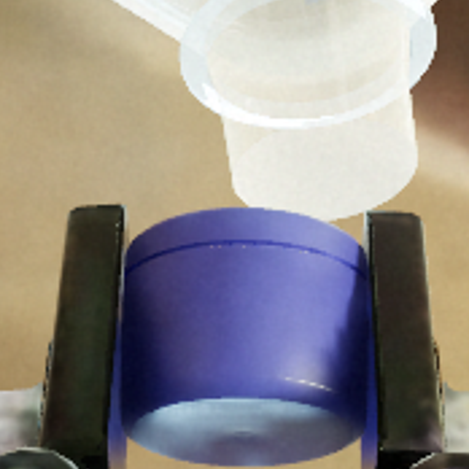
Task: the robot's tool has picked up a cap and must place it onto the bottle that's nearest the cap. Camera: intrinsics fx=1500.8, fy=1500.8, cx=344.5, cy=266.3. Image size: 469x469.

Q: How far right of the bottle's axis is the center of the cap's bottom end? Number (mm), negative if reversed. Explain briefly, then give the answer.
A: Leading end at (246, 259), bottle at (326, 172)
Gap along the axis ≈ 11.2 mm
Pushed straight on, it lands at (238, 180)
Its miss has a component of 88.3 px left
Scale that way ≈ 8.14 px/mm
Offset = 88.3 / 8.14 = 10.8 mm
Final answer: -10.8
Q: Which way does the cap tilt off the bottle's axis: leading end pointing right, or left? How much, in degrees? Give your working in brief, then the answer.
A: Leading end at (246, 259)
20 mm back along its center line: (243, 419)
If it were straight, that would be at (263, 412)
The difference has a component of 20.8 px left
At about 8.87 px/mm, that's 20.8 / 8.87 = 2.3 mm
Its tail end leans asin(2.3 / 20) = 7° that way, so its leading end points right
Final answer: right, 7°
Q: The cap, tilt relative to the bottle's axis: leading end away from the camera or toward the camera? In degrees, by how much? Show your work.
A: If it were straight, the cap would be seen about 60° from end-on
It's seen about 65° from end-on
Its tail end leans 65 - 60 = 5° away from the camera, so its leading end points toward the camera
Final answer: toward, 5°
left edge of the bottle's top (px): (232, 184)
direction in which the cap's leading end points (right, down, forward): [-0.01, -0.91, 0.41]
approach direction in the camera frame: [-0.13, -0.87, 0.48]
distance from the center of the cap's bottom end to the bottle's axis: 10.9 mm
